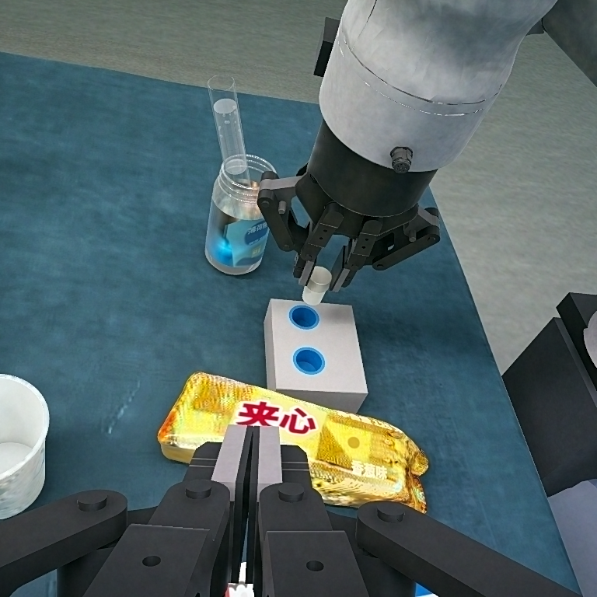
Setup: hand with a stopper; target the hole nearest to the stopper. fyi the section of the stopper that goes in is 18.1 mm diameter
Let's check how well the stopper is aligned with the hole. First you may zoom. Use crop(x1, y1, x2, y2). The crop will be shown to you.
crop(270, 240, 380, 350)
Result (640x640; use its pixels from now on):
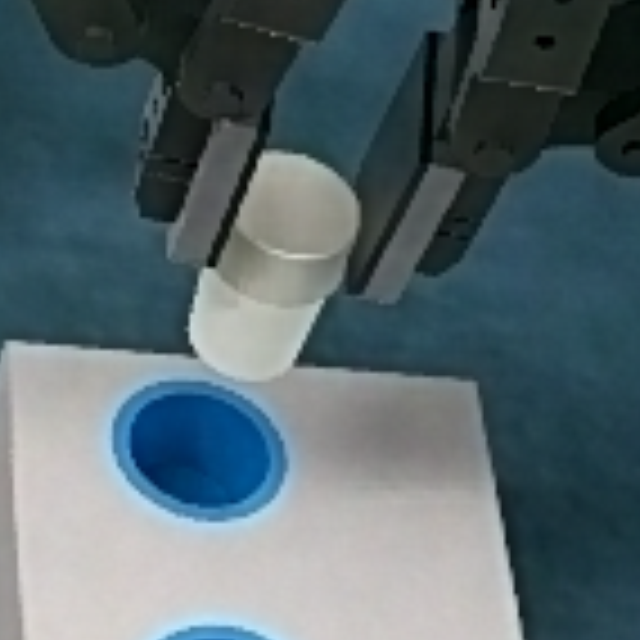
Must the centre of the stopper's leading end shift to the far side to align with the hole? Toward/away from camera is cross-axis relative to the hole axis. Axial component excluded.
yes
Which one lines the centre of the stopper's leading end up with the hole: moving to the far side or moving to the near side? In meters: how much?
far side, 0.0033 m
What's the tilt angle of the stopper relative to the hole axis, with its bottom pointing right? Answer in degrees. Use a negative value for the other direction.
-0.2
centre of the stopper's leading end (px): (241, 340)
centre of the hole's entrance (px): (199, 449)
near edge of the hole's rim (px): (180, 501)
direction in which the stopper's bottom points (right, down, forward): [-0.22, 0.65, 0.73]
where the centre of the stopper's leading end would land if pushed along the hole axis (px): (196, 465)
